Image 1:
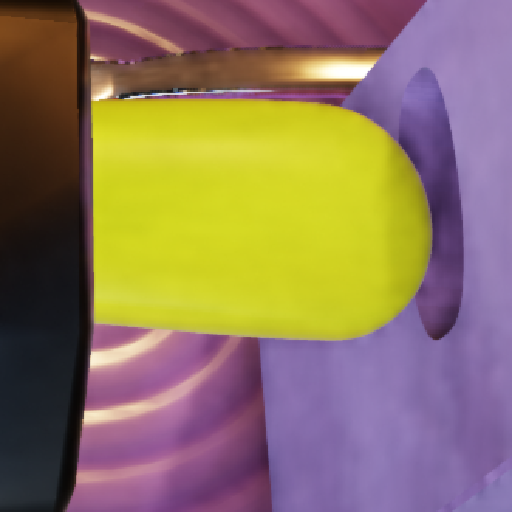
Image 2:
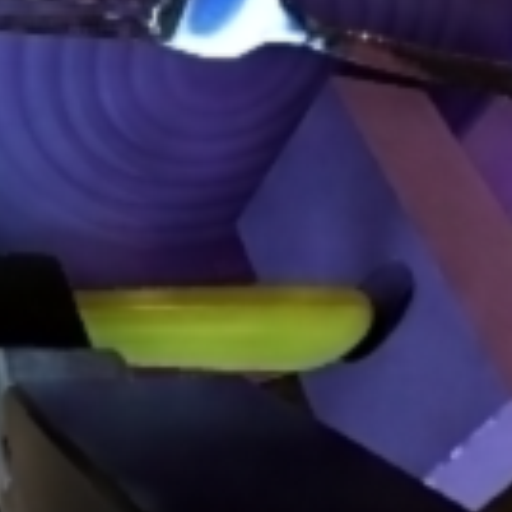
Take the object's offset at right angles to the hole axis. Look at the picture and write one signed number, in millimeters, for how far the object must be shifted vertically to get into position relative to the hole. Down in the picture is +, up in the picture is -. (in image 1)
-2.2 mm
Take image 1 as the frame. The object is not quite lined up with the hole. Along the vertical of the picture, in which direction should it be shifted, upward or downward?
Upward
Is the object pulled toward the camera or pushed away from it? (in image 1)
pulled
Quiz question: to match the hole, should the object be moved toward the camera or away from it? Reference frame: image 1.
Away from it
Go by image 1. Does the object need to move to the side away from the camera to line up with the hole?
Yes
